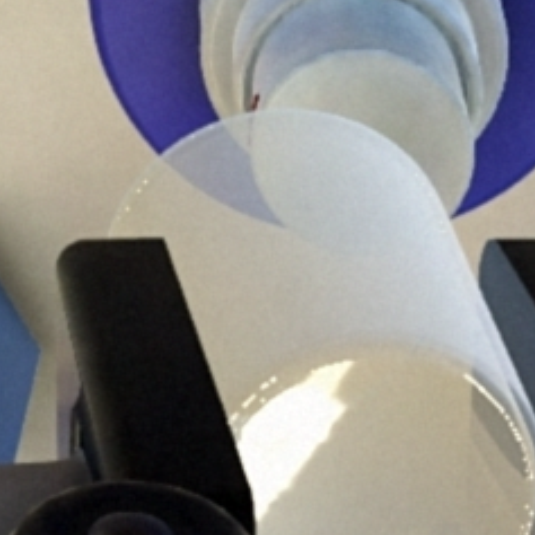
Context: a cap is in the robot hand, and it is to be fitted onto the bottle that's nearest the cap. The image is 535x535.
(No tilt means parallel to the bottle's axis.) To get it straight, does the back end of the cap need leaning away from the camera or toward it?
Toward the camera
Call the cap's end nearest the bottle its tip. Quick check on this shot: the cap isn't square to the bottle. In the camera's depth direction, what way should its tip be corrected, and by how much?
Away from the camera, 5°
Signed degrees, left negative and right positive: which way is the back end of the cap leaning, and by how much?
+10°
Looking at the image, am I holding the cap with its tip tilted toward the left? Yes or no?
Yes
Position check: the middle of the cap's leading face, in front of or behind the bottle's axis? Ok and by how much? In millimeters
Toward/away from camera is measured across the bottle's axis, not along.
0.4 mm behind
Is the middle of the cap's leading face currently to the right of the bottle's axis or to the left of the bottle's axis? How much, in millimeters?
6.2 mm left
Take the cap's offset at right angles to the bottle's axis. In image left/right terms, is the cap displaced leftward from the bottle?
Yes
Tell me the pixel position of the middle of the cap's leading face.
(277, 270)
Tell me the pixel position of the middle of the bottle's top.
(361, 155)
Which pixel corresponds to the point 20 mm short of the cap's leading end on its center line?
(332, 409)
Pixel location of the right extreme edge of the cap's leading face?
(453, 259)
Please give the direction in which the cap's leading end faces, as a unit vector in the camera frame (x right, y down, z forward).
[0.01, -0.29, 0.96]
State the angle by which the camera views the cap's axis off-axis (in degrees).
27
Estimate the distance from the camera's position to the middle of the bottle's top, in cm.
21.0 cm
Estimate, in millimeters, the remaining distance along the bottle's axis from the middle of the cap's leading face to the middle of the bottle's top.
24.7 mm
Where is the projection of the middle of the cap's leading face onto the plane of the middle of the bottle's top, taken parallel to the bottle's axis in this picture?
(280, 159)
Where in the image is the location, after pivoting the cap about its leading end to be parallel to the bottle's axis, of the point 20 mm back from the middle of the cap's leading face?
(273, 383)
